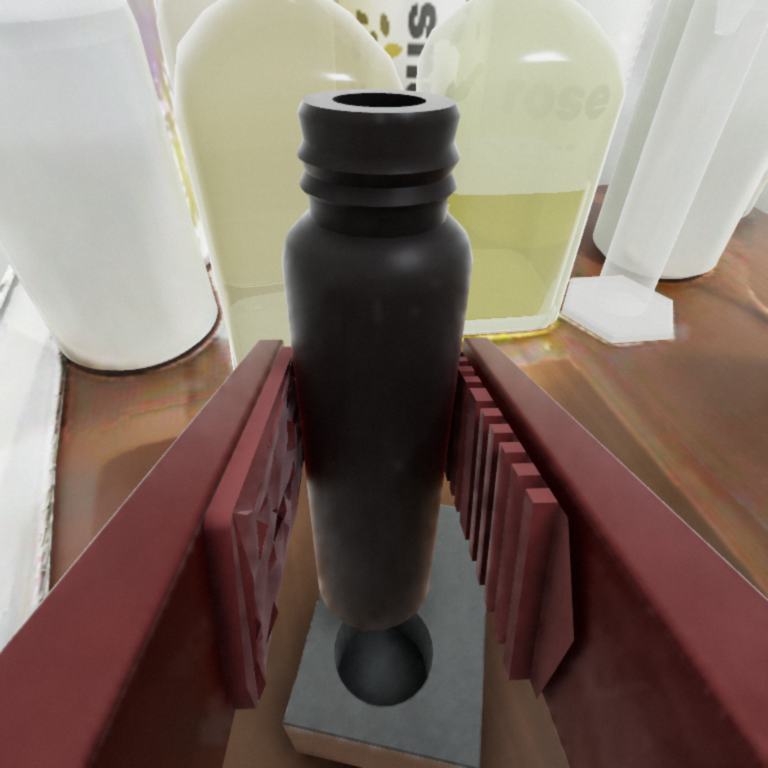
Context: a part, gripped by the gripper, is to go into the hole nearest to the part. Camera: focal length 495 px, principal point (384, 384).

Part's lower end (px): (374, 578)
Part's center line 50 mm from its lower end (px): (376, 391)
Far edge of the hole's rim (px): (384, 599)
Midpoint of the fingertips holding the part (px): (374, 405)
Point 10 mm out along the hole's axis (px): (384, 633)
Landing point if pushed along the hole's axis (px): (373, 627)

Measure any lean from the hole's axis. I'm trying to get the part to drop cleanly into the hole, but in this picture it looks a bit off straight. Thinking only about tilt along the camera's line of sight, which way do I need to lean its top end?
Toward the camera

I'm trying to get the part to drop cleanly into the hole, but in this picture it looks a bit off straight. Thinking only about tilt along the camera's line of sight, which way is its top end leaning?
Away from the camera

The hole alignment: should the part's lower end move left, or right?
Right

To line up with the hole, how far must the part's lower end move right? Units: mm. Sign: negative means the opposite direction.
2.6

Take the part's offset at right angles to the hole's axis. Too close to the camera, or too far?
Too far.

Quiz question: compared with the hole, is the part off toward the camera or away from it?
Away from it
